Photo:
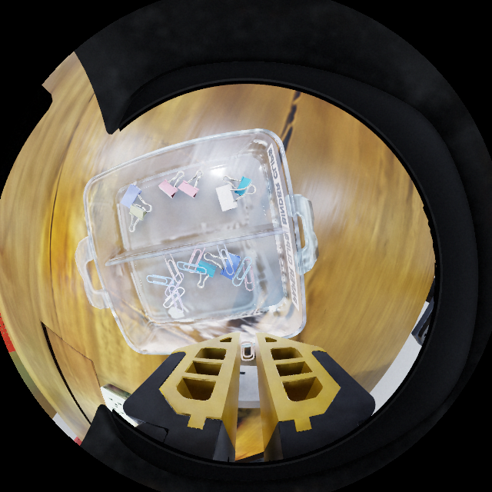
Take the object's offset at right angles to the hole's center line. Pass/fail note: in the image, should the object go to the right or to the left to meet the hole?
To the left
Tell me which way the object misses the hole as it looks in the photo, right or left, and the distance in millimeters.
Right, 3.2 millimeters
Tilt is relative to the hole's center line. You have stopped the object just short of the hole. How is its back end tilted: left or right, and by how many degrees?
Left, 6°
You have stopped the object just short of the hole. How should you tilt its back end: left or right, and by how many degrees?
Right, 6°
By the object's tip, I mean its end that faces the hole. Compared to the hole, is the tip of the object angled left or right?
Right.
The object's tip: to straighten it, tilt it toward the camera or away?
Toward, by 5°.
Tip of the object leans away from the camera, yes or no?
Yes
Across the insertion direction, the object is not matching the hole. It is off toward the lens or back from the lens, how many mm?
Toward the lens, 1.9 mm.
